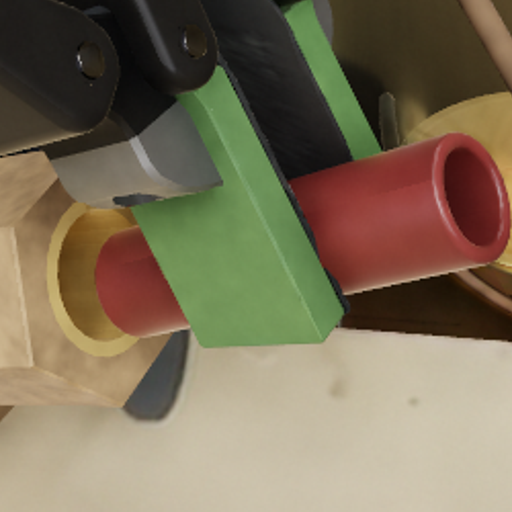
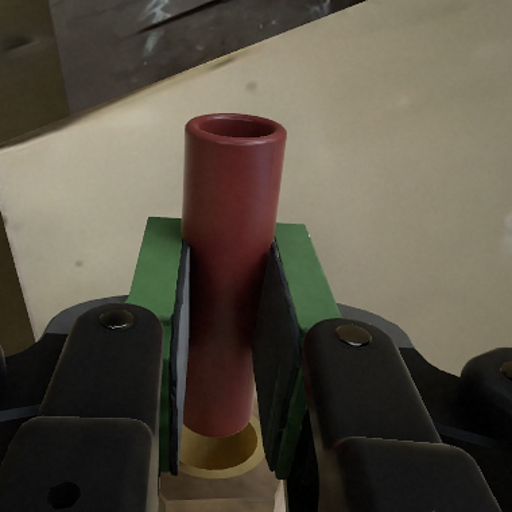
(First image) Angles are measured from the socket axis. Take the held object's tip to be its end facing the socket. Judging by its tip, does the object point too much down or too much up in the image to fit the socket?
down
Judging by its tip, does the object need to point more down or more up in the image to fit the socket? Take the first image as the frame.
up
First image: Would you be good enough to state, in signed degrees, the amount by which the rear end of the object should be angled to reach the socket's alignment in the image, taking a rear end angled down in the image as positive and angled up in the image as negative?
+7°
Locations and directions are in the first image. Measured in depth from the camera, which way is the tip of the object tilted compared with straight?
Away from the camera
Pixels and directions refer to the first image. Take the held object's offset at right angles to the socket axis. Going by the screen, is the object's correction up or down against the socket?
The correction is up on the screen.
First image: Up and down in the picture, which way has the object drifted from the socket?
Down
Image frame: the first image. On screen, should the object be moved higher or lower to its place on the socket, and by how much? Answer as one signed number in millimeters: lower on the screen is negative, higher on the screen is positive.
+1.8 mm
